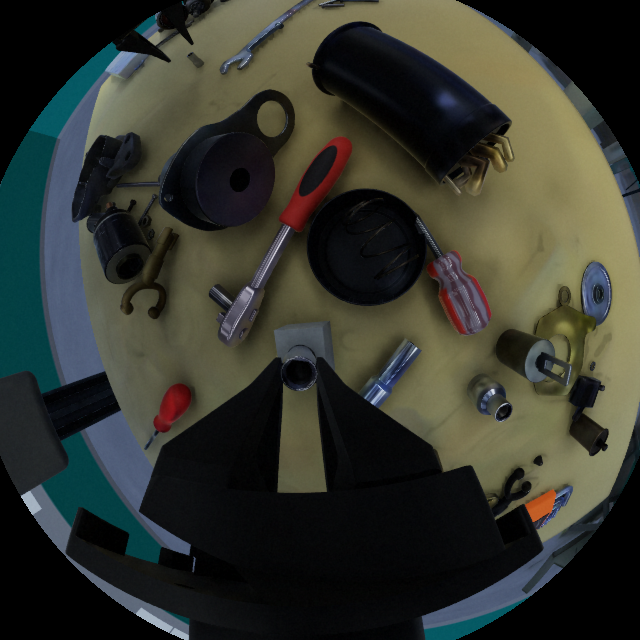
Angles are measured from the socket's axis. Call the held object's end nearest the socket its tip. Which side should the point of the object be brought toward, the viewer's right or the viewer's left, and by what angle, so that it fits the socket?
The viewer's right, 15°

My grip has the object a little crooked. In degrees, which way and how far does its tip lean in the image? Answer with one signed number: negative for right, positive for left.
15°

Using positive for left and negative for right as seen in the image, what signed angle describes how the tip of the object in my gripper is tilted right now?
15°

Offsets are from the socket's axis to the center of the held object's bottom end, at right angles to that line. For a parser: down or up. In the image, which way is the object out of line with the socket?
up

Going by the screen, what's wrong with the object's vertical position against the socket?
It's high

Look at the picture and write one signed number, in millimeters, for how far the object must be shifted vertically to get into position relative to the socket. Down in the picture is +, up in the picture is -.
+2.1 mm
